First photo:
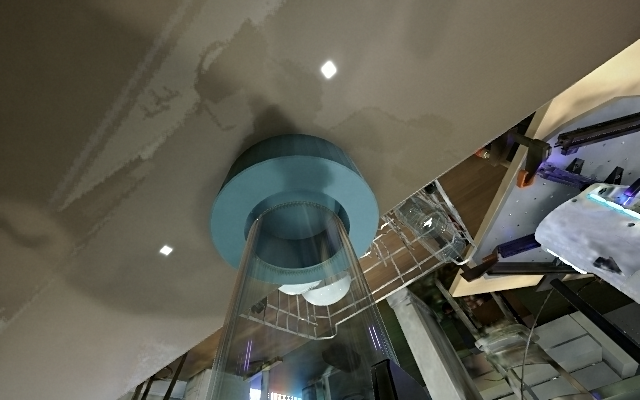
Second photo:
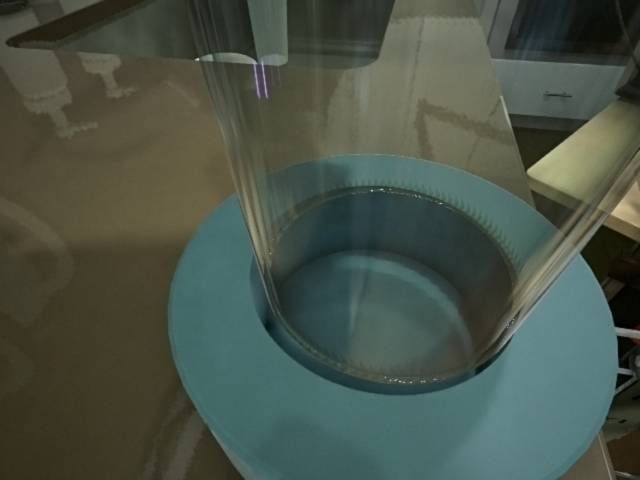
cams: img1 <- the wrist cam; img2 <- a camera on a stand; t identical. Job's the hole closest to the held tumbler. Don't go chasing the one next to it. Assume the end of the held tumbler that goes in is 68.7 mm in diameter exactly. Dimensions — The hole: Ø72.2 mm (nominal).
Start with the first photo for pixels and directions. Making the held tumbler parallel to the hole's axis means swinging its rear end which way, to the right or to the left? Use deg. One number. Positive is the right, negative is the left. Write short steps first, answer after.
Leading end at (298, 240)
50 mm back along its center line: (302, 310)
If it were straight, that would be at (303, 310)
The difference has a component of 0.2 px to the left
At about 2.02 px/mm, that's 0.2 / 2.02 = 0.1 mm
Its rear end leans asin(0.1 / 50) = 0° that way
Answer: 0
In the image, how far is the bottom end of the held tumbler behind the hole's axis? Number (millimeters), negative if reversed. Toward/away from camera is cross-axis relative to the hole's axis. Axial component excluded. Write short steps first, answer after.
The first photo: leading end at (298, 240), hole at (298, 233)
The second photo: leading end at (387, 264), hole at (380, 264)
Let g be the gap along the axis, d the offset away from the first photo's camera, and s the offset to the right in the first photo
s ≈ -0.7 mm
In the first photo it looks 4.1 mm out along the axis: 0.68 g + 0.74 d = 4.1
In the second photo it looks 0.1 mm out along the axis: 0.67 g - 0.48 d + 0.57 s = 0.1
Solving: g = 2.8 mm, d = 2.9 mm
Answer: +2.9
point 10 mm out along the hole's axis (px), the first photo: (299, 244)
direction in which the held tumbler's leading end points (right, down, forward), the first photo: [-0.13, -0.55, 0.83]
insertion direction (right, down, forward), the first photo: [-0.13, -0.55, 0.82]
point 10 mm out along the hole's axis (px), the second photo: (384, 238)
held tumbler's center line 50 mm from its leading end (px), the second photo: (419, 71)
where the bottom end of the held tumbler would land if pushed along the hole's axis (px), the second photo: (386, 272)
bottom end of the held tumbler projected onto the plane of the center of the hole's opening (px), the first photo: (297, 237)
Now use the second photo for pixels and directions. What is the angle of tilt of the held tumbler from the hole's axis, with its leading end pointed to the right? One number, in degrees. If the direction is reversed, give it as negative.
0
